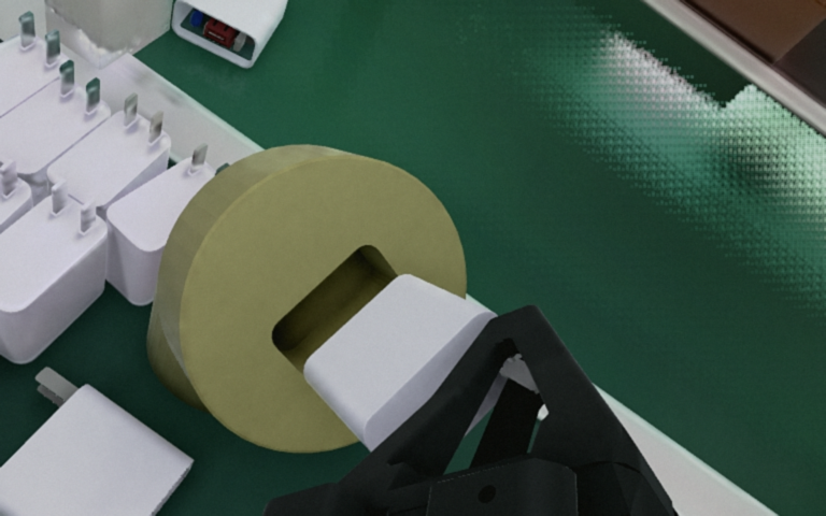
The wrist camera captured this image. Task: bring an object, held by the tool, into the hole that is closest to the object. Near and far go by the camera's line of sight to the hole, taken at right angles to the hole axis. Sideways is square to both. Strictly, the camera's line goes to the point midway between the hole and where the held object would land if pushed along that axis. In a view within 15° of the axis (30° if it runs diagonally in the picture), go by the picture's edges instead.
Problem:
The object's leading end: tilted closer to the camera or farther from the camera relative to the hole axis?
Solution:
farther
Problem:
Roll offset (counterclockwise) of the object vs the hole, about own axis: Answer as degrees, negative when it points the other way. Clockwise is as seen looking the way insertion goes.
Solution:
-0.9
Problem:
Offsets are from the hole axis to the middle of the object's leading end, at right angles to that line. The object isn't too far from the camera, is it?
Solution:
Yes, it is.
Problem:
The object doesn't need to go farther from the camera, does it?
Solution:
No, it doesn't.
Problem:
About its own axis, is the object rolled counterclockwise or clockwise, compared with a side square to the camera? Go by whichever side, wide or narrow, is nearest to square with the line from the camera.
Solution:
clockwise
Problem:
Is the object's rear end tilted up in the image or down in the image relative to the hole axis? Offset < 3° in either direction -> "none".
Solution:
none
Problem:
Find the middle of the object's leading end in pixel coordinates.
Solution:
x=375, y=343
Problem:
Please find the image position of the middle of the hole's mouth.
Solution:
x=339, y=310
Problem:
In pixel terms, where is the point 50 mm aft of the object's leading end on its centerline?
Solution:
x=447, y=396
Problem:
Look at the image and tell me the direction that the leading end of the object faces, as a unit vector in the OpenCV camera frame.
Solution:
[-0.45, -0.18, 0.88]
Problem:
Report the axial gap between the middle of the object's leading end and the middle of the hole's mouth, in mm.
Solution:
27.7 mm
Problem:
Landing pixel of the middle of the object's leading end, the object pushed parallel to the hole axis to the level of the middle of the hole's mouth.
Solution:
x=342, y=318
